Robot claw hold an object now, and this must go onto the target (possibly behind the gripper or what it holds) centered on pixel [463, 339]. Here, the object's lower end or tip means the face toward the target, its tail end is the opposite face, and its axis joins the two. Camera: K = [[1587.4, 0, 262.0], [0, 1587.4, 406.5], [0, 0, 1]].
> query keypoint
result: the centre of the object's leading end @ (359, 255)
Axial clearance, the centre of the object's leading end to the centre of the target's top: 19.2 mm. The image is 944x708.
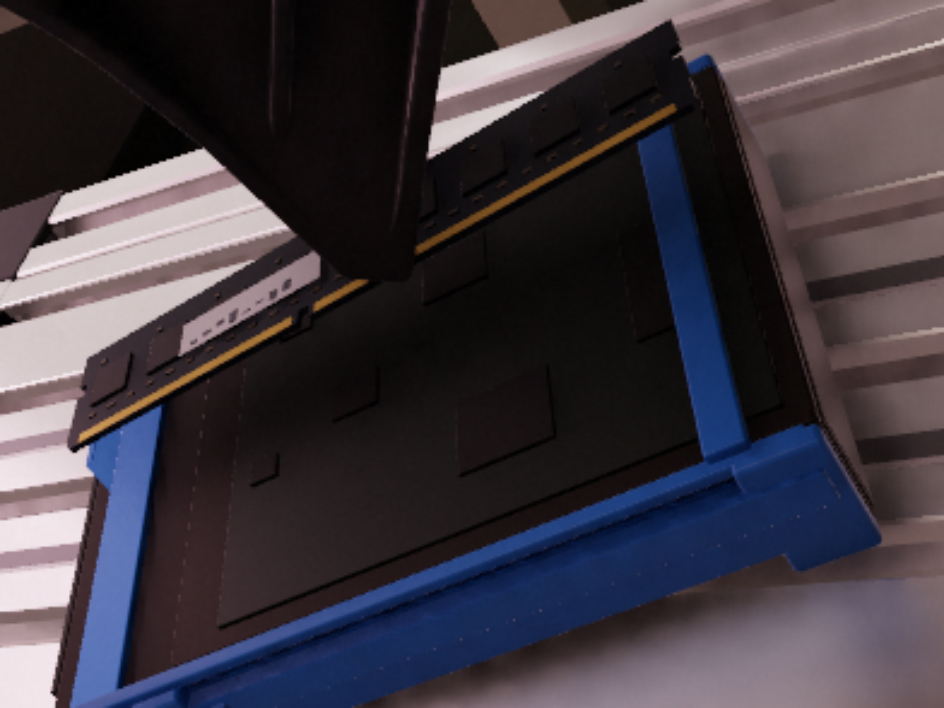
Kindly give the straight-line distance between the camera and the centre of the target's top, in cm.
29.3 cm

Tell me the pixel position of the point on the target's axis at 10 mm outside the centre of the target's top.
(436, 302)

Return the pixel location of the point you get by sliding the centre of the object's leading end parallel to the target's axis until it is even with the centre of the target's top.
(411, 325)

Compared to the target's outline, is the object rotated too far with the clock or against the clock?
against

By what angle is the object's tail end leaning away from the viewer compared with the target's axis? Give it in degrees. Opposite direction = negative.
+3

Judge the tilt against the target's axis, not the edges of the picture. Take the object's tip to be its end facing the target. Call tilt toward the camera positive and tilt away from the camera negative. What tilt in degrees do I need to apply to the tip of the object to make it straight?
-3°

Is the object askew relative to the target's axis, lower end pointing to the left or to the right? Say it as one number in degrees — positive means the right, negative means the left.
+1

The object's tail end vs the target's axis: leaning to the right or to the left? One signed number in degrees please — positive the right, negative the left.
-1

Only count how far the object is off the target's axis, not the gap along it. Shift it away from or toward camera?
Toward

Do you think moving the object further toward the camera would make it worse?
No

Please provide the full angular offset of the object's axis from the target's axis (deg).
4°
